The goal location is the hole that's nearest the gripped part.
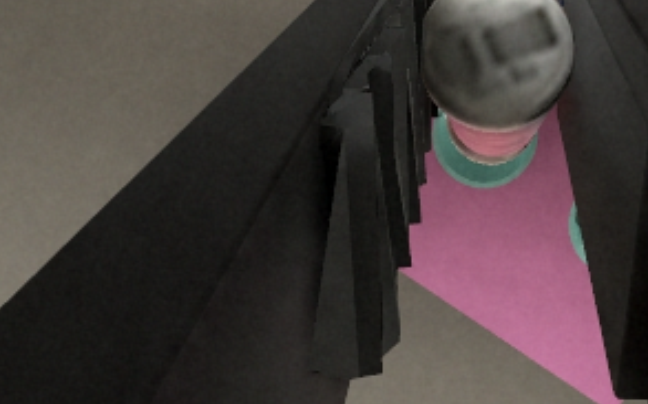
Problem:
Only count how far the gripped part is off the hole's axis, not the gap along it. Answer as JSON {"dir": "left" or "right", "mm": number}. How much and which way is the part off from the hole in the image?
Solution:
{"dir": "right", "mm": 2.2}
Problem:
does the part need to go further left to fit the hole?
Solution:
yes
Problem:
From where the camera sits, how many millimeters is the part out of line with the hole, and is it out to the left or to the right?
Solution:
2.2 mm, to the right
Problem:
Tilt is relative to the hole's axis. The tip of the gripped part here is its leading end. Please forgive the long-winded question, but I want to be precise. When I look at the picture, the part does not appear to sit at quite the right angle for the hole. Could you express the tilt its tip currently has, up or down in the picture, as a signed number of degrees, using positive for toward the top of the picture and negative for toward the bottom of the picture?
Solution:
-22°
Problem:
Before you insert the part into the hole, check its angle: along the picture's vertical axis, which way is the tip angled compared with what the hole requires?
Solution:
Down
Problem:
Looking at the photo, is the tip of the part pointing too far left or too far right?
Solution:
It's pointing too far left.
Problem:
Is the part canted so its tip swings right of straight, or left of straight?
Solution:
Left
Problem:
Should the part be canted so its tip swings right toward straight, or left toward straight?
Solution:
Right
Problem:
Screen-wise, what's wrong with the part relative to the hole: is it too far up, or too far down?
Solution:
It's too far up on the screen.
